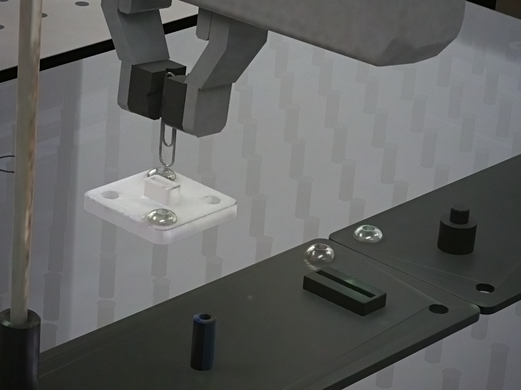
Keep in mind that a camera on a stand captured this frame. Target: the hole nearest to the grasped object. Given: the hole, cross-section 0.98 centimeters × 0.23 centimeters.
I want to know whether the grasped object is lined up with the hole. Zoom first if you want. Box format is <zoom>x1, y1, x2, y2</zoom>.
<zoom>120, 120, 220, 220</zoom>
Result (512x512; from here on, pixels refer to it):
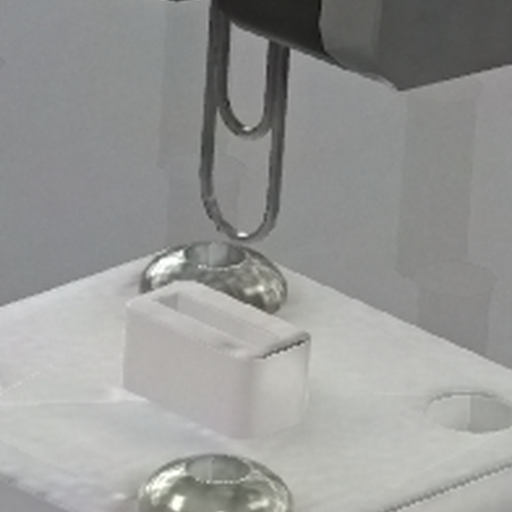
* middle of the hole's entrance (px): (218, 318)
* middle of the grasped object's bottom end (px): (236, 243)
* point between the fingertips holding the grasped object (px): (256, 21)
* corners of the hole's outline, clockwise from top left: (154, 299), (178, 291), (281, 337), (257, 346)
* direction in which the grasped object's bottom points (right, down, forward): [-0.08, 0.92, 0.38]
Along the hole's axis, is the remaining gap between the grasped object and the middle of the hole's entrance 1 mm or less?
no
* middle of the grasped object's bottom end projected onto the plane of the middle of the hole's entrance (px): (231, 318)
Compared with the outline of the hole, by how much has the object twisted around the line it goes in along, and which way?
Clockwise, 4°.
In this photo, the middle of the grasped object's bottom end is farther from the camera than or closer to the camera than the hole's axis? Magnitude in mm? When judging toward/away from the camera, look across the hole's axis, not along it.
0 mm
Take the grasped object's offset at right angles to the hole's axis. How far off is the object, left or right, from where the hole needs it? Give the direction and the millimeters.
1 mm right
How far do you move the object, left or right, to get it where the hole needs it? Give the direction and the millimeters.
1 mm left
